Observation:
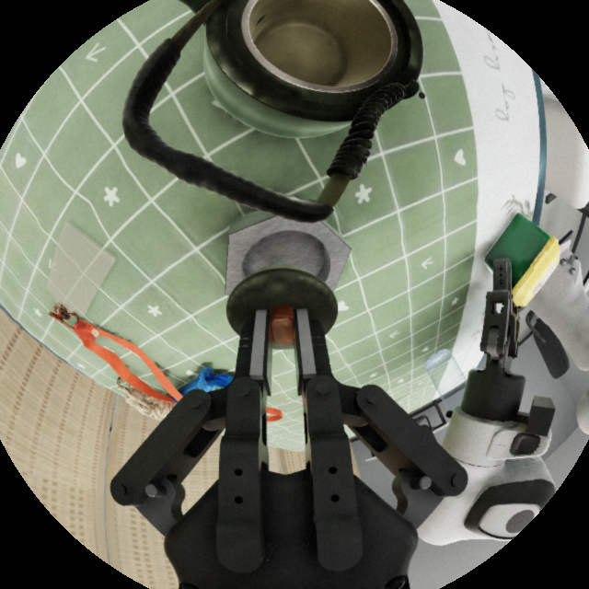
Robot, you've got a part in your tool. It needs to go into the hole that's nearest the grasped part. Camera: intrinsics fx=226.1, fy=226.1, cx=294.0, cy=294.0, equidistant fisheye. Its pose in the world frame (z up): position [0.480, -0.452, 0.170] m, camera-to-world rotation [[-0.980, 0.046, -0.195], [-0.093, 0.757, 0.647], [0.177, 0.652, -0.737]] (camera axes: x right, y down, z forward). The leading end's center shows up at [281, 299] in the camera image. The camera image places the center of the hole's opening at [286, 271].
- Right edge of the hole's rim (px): [330, 262]
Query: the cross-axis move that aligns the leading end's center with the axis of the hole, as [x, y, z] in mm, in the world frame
[-7.0, 0.1, 0.0]
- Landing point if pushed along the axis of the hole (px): [276, 272]
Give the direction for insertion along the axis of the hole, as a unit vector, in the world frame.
[0.00, 0.00, -1.00]
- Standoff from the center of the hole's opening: 27.0 mm
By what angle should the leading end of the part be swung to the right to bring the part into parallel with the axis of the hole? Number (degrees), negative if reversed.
-7
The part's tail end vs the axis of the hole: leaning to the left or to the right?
Left
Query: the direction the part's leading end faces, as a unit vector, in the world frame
[-0.13, -0.02, -0.99]
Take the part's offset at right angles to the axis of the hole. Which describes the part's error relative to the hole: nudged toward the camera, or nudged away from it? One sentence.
It's nudged toward the camera.
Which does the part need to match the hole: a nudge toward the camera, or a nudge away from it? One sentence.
It needs a nudge away from the camera.
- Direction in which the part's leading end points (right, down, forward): [-0.05, -0.67, 0.75]
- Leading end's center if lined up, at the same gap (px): [294, 299]
